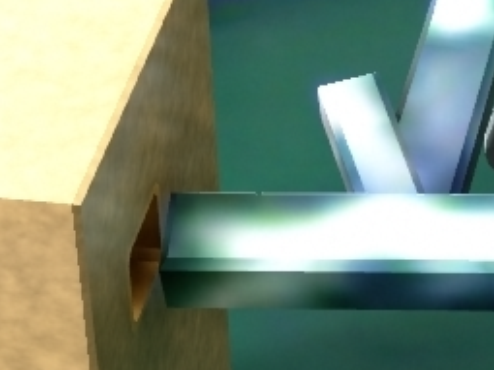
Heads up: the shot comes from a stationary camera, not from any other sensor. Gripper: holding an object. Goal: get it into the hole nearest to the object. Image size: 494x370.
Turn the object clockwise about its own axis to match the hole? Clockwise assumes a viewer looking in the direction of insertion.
yes

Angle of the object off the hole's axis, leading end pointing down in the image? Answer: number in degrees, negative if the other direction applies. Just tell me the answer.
2

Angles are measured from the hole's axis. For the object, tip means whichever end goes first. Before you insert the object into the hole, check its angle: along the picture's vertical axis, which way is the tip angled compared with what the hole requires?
Down

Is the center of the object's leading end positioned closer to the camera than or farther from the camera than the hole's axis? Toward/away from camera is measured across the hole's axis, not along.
farther

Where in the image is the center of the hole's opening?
(145, 257)

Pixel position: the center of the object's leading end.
(166, 249)

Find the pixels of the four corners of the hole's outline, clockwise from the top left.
(156, 188), (162, 256), (134, 327), (128, 257)

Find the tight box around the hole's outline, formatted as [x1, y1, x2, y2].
[128, 188, 162, 327]

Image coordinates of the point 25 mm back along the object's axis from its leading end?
(441, 263)

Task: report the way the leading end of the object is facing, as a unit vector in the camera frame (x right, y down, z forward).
[-0.98, -0.04, 0.17]

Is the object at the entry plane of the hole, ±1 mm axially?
yes

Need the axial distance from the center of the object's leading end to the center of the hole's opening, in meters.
0.001 m

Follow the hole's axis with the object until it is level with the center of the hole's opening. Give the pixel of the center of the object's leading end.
(159, 248)

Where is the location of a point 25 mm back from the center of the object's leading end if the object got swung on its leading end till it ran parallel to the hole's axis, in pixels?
(441, 274)
